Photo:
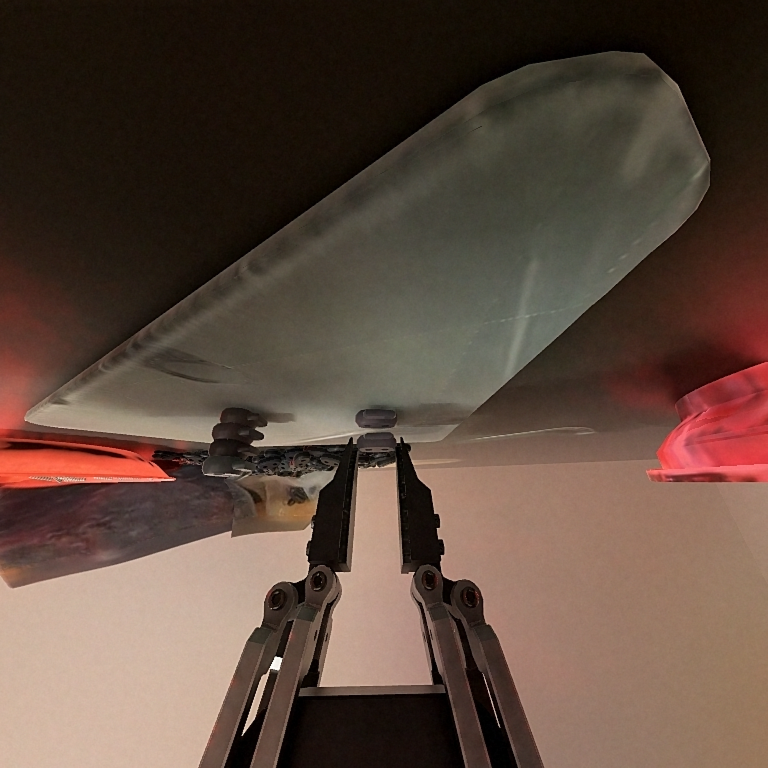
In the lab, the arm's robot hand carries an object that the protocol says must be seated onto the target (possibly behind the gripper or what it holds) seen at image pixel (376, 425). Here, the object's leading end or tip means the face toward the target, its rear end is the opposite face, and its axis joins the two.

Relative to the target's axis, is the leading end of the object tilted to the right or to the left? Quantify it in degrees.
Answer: Right, 1 degree
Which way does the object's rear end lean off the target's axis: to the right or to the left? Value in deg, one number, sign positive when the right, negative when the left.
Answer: -1
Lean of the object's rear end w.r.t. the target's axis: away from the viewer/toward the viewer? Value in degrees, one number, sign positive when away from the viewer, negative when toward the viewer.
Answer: -5
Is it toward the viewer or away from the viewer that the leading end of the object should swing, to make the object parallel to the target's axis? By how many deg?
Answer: Toward, 5 degrees
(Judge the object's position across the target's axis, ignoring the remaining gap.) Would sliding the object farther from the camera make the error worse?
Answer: Yes
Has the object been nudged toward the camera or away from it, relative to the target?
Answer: Away from it
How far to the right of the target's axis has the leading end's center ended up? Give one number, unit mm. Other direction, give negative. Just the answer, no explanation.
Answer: -0.2
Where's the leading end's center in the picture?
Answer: [376, 436]
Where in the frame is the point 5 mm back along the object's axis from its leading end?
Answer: [376, 445]
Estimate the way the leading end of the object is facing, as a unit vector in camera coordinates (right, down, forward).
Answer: [-0.01, -0.88, 0.47]
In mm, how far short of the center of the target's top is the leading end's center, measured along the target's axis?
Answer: 2.8 mm
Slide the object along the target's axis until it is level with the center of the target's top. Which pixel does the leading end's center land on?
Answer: [376, 431]
